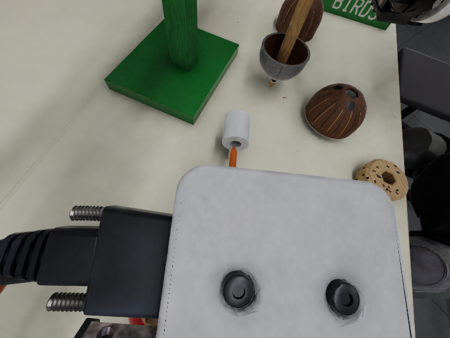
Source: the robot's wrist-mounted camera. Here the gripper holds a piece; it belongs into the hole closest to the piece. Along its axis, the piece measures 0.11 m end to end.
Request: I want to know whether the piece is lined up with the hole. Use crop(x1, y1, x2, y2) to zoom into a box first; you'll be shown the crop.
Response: crop(180, 90, 280, 190)
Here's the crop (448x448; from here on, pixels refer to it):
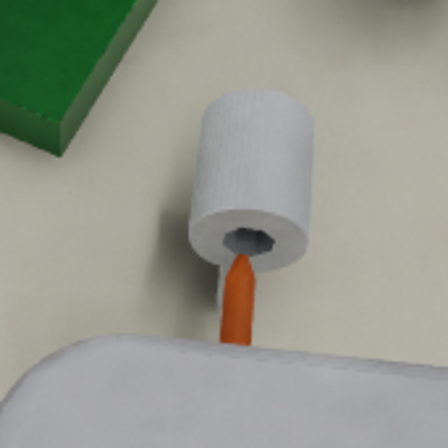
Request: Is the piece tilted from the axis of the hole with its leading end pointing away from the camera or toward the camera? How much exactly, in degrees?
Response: 0°
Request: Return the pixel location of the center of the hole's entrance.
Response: (248, 242)
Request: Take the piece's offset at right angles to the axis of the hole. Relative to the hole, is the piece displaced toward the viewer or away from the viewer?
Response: Toward the viewer
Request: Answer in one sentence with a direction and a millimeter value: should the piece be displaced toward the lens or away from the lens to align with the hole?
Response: It should be displaced 6.9 mm away from the lens.
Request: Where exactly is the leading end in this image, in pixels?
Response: (241, 256)
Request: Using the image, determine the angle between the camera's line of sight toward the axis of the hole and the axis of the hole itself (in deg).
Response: 59°
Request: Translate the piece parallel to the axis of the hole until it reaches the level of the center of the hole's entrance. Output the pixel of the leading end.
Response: (244, 225)
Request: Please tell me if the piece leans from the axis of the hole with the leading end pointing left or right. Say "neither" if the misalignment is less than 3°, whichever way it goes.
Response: neither
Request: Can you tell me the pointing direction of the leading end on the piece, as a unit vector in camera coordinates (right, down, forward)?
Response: [0.09, -0.91, 0.40]
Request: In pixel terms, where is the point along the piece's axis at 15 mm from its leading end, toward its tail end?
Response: (236, 319)
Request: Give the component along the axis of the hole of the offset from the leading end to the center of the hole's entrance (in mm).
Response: 8.0 mm
